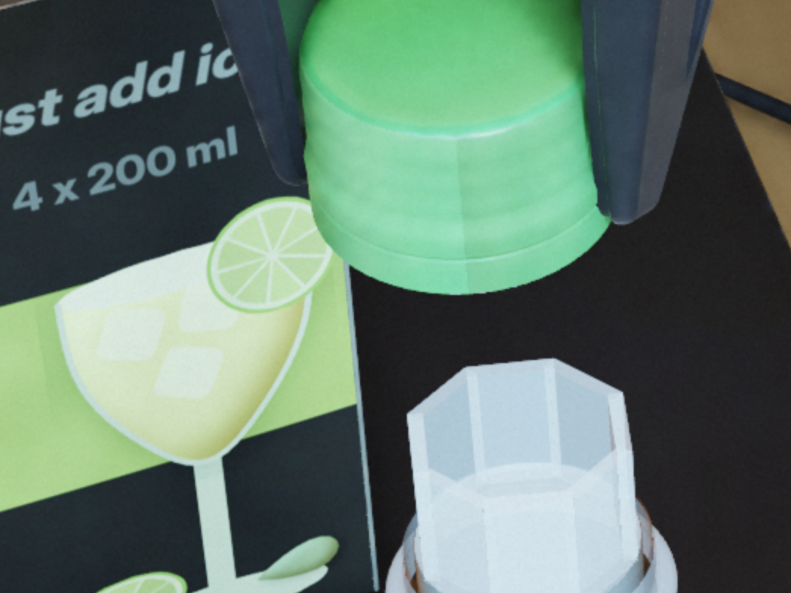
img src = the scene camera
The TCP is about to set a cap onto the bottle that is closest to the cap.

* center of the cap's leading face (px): (465, 191)
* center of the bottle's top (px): (518, 432)
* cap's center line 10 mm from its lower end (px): (458, 97)
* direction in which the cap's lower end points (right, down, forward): [0.02, 0.70, 0.71]
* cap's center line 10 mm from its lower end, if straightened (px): (457, 93)
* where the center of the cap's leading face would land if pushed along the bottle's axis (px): (489, 456)
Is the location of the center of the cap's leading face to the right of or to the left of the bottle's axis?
left
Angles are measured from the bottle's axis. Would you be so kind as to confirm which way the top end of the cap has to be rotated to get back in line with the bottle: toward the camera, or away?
Away
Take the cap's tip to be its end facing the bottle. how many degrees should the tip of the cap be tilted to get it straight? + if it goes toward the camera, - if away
+3°
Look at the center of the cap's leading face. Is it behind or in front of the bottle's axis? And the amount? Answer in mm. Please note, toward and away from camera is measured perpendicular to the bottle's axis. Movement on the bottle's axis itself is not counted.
in front, 3 mm
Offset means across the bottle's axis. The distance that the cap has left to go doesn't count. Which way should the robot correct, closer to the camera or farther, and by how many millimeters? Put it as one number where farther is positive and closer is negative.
+3 mm
